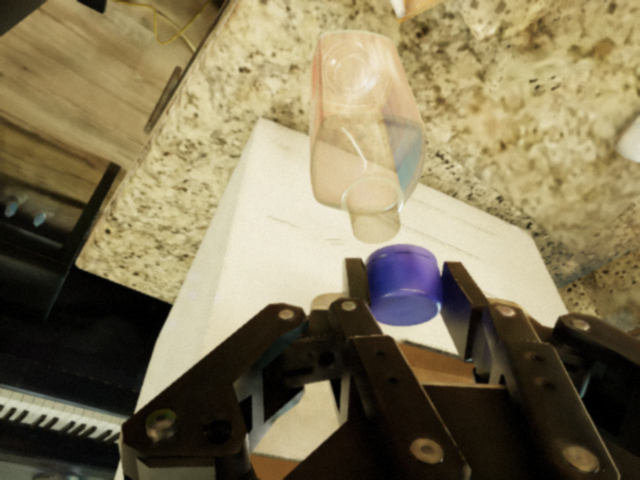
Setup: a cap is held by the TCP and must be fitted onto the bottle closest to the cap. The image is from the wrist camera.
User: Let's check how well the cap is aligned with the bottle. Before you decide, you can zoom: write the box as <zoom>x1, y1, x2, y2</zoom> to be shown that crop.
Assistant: <zoom>310, 140, 530, 360</zoom>
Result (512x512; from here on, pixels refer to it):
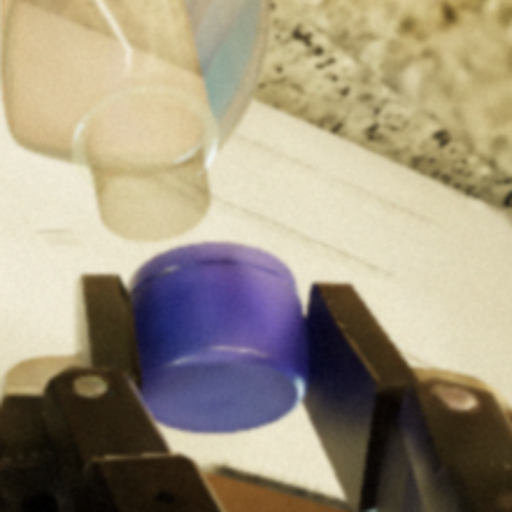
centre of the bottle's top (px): (154, 204)
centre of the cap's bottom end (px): (209, 289)
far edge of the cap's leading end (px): (216, 333)
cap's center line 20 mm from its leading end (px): (217, 390)
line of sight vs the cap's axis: 56°
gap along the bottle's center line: 31 mm
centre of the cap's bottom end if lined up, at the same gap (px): (173, 321)
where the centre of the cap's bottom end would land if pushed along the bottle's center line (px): (185, 172)
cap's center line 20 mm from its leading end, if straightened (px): (227, 381)
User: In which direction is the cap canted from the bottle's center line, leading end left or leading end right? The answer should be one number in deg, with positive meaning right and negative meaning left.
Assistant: +5
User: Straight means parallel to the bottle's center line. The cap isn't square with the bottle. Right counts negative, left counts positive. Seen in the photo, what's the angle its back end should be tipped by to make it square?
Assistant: -5°
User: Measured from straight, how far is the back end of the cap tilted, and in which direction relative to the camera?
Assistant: 7°, away from the camera
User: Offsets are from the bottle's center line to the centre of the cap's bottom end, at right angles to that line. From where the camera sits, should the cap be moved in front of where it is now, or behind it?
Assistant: behind
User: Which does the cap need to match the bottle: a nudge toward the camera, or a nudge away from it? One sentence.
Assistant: It needs a nudge away from the camera.
